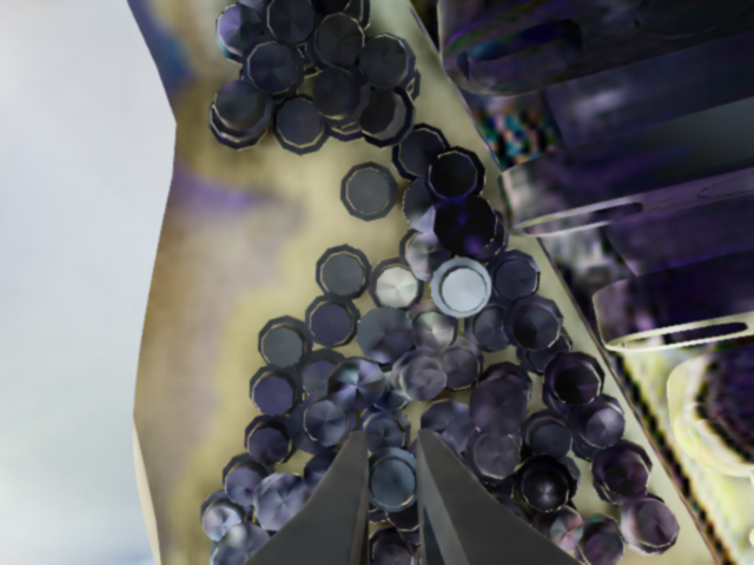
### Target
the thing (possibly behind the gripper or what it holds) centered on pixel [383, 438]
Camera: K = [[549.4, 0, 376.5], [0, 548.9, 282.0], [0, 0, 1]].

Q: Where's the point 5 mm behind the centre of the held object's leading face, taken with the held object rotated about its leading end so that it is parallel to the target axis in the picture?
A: [392, 490]
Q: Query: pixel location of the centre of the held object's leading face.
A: [391, 478]
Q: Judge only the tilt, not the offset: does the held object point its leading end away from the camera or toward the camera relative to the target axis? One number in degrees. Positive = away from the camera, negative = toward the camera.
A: +18
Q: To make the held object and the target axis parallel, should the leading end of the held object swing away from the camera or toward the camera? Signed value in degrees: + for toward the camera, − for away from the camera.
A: +18
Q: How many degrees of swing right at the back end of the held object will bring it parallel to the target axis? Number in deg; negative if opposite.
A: -2
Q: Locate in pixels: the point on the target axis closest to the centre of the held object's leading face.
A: [383, 453]
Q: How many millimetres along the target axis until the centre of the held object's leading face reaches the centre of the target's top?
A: 8 mm
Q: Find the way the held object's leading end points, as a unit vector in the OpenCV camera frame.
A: [-0.01, 0.18, 0.98]
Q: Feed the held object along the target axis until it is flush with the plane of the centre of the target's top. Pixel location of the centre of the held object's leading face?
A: [391, 461]
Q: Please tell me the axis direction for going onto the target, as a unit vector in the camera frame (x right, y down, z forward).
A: [0.01, -0.13, 0.99]
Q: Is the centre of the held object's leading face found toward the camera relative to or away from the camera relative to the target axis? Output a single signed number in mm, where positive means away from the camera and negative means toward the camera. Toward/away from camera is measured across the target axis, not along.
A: +6
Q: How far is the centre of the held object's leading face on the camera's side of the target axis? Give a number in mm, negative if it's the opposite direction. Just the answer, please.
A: -6
